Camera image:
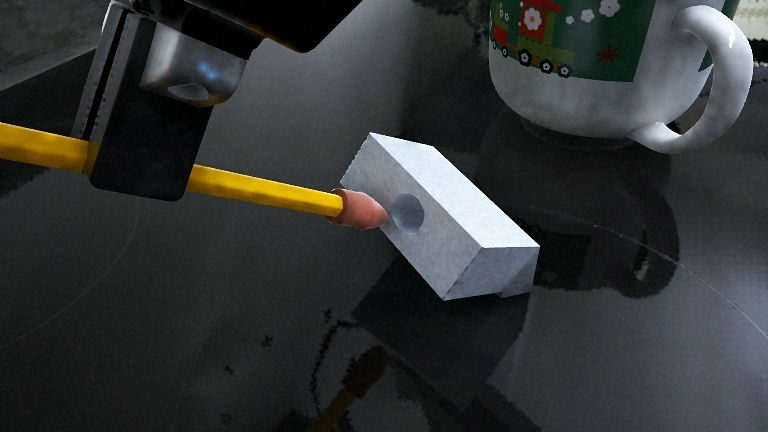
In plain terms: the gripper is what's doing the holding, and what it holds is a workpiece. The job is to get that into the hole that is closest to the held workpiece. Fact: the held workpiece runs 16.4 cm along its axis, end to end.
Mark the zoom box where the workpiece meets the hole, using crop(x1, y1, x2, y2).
crop(260, 130, 470, 340)
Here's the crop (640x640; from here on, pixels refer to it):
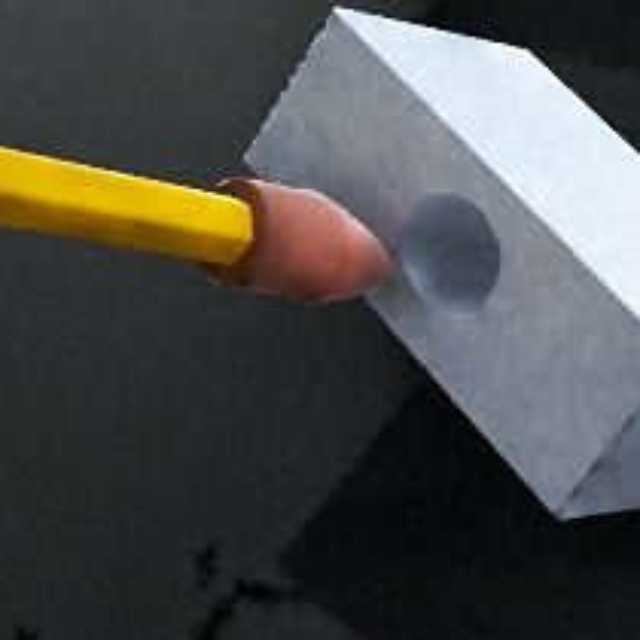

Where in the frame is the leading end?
[368, 257]

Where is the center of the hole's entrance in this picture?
[449, 252]

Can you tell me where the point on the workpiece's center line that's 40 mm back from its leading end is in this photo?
[99, 205]

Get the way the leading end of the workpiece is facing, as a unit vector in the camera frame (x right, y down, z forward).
[0.66, 0.13, 0.74]

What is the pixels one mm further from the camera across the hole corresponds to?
7.0

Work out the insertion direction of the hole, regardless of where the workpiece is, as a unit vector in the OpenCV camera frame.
[0.64, 0.03, 0.77]

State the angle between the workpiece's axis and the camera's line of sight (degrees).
42.5°

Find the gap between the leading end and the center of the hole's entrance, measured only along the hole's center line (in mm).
1 mm

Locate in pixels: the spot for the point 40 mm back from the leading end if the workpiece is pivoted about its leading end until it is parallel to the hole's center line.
[105, 243]

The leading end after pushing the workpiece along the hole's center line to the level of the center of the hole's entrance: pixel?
[377, 258]

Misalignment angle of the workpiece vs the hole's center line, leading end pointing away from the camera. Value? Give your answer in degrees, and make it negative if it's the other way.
-2.0

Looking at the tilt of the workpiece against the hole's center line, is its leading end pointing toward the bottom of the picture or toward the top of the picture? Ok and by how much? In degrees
Down, 5.4°

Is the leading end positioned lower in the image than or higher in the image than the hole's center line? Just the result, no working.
Lower

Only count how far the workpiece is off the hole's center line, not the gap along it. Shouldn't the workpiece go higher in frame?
Yes

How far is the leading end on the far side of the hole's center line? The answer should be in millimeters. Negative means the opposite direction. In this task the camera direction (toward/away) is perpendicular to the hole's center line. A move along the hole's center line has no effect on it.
11

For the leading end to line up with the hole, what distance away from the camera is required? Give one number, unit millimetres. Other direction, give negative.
-11
